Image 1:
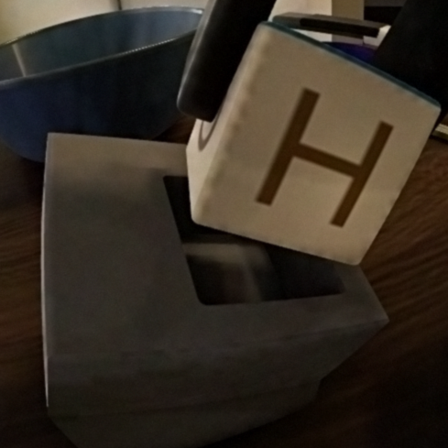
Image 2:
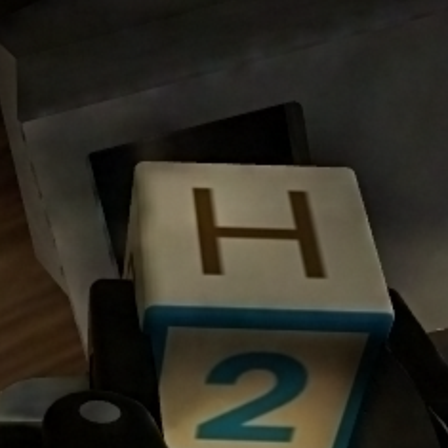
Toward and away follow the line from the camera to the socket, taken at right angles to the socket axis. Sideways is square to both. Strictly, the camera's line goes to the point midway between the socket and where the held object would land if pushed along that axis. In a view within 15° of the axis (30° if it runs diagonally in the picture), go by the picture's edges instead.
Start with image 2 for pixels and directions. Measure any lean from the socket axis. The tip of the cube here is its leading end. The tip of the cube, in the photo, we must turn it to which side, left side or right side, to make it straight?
left

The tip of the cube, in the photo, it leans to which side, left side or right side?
right

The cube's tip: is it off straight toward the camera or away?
Toward, by 12°.

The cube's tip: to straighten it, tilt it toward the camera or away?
Away, by 12°.

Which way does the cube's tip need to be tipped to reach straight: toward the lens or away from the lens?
Away from the lens, by 12°.

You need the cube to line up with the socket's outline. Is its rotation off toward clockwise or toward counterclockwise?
It's off toward clockwise.

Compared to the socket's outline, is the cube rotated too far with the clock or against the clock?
with

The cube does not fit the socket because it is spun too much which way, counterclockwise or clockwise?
clockwise

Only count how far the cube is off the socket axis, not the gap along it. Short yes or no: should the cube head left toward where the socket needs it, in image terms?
Yes
